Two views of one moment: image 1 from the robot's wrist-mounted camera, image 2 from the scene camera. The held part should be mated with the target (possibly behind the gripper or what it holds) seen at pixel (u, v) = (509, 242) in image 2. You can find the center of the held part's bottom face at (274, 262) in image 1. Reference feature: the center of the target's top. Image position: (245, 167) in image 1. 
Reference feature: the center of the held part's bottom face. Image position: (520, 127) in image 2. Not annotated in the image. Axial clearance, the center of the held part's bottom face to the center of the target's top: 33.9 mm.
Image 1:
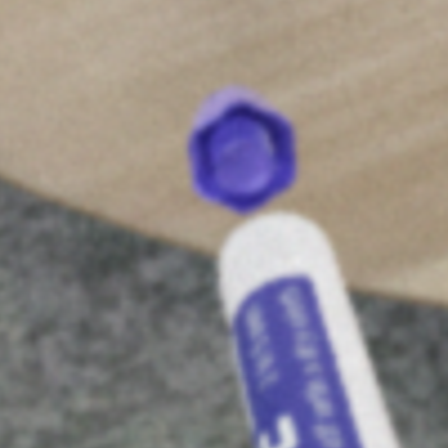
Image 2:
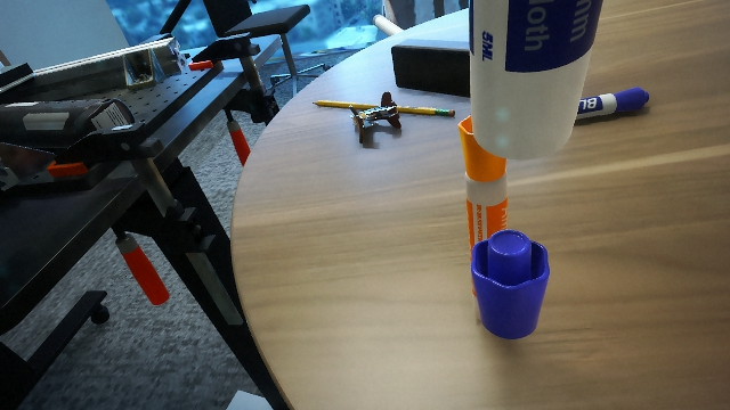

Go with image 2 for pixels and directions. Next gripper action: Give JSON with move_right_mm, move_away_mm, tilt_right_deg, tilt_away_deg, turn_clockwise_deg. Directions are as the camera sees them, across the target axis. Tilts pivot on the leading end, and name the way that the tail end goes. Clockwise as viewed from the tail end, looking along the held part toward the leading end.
{"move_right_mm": -1.8, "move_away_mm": 5.7, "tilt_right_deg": -3, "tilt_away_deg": 13, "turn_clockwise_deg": 0}
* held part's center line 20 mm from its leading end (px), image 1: (294, 336)
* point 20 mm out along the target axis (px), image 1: (253, 200)
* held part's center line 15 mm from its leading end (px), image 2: (527, 53)
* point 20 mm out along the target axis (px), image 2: (510, 173)
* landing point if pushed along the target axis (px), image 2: (516, 259)
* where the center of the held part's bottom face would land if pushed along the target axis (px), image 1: (257, 199)
